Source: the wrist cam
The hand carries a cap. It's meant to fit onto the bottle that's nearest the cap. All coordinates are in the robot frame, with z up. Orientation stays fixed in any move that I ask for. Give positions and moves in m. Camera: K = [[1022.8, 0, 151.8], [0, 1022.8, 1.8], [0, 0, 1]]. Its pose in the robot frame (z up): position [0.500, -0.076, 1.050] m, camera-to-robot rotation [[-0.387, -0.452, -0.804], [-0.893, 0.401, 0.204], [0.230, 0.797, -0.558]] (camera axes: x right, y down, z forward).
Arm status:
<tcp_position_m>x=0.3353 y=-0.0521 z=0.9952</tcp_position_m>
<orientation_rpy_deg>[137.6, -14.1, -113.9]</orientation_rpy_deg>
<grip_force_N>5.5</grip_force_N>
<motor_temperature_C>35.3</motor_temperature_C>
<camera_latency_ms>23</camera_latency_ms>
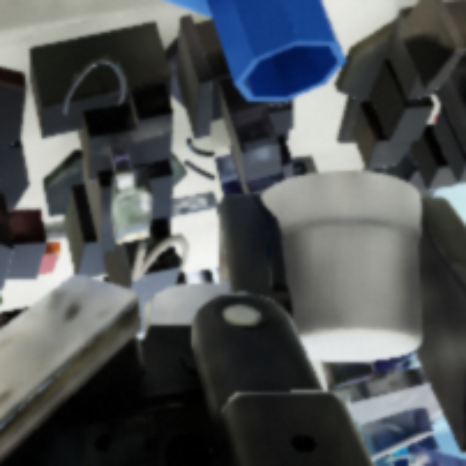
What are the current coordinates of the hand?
x=0.3353 y=-0.0521 z=0.9952
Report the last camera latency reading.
23 ms
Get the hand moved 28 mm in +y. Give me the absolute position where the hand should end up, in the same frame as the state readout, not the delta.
x=0.3353 y=-0.0241 z=0.9952
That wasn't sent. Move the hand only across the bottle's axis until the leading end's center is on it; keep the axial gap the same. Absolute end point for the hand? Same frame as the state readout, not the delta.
x=0.3355 y=-0.0520 z=0.9952
